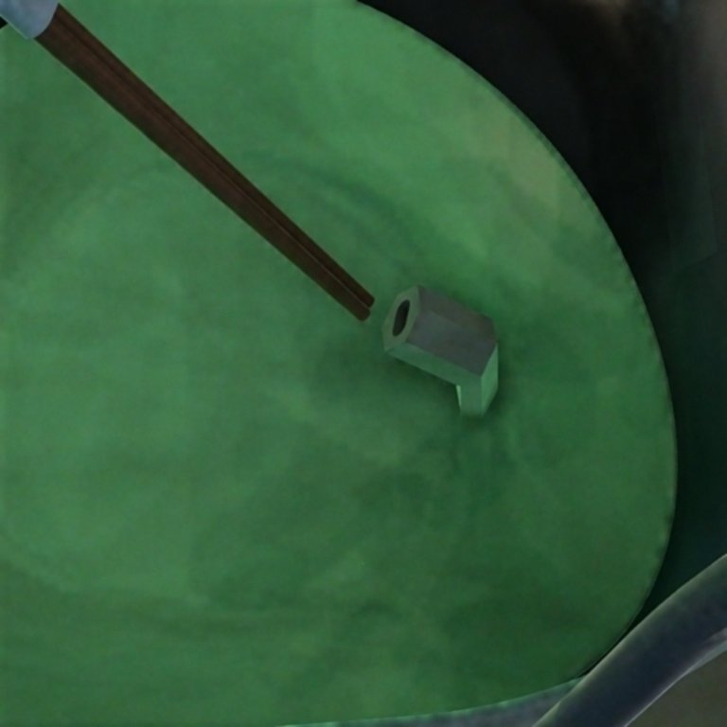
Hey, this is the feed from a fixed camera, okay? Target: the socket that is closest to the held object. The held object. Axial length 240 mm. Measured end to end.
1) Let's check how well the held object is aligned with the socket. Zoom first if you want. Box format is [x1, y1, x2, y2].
[260, 200, 440, 380]
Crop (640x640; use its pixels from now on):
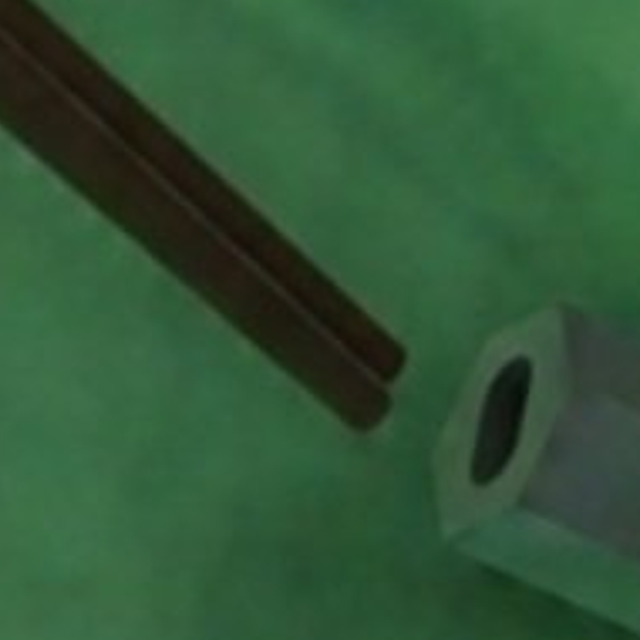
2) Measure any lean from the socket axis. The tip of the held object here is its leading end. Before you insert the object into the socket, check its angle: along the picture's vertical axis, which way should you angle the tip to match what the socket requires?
Up
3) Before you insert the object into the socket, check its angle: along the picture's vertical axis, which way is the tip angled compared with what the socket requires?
Down
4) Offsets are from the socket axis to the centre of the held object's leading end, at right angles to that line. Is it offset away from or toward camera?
Away
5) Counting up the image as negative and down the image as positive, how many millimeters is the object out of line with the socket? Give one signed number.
+1.6 mm
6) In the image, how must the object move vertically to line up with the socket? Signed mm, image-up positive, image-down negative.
+1.6 mm
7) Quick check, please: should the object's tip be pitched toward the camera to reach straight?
Yes
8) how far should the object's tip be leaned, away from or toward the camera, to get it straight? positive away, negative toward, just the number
-14°
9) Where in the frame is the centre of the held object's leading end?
[380, 390]
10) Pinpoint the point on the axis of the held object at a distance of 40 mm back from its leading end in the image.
[21, 67]
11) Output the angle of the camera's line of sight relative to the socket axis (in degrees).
65°
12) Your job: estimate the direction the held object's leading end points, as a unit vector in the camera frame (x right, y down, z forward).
[0.60, 0.53, 0.60]
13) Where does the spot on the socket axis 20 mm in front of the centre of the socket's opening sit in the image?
[261, 309]
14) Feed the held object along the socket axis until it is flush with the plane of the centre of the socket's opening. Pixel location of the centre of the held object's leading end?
[473, 433]
